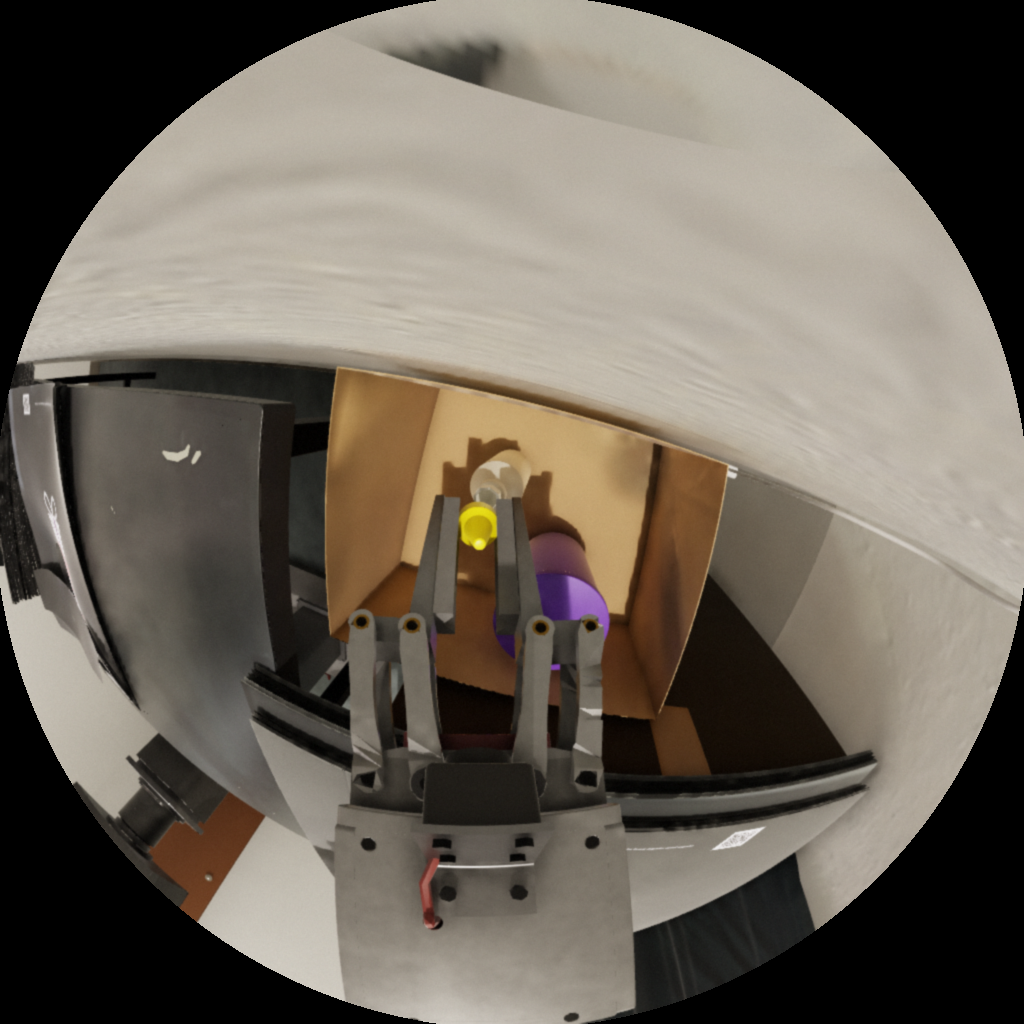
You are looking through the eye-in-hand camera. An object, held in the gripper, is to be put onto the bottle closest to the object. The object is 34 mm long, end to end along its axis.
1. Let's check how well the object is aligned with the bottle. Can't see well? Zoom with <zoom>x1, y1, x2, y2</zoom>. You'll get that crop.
<zoom>400, 490, 500, 590</zoom>
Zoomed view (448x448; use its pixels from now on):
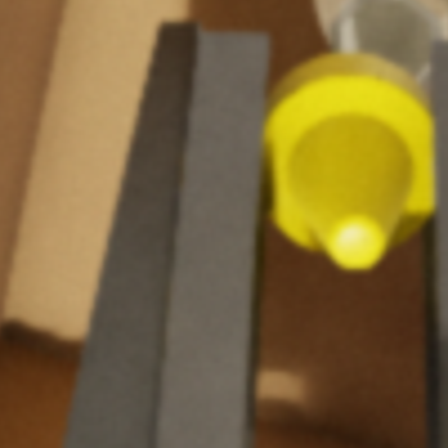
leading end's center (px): [347, 138]
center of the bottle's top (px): [386, 46]
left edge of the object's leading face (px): [257, 141]
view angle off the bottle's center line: 17°
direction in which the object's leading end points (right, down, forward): [-0.11, -0.26, 0.96]
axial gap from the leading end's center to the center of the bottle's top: 26.5 mm
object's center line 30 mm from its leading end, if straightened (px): [281, 230]
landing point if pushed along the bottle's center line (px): [391, 78]

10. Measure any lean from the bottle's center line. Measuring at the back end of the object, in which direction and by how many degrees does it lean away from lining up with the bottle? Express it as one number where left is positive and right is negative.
-13°

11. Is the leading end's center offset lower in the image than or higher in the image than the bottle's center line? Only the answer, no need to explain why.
lower
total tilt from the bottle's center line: 13°
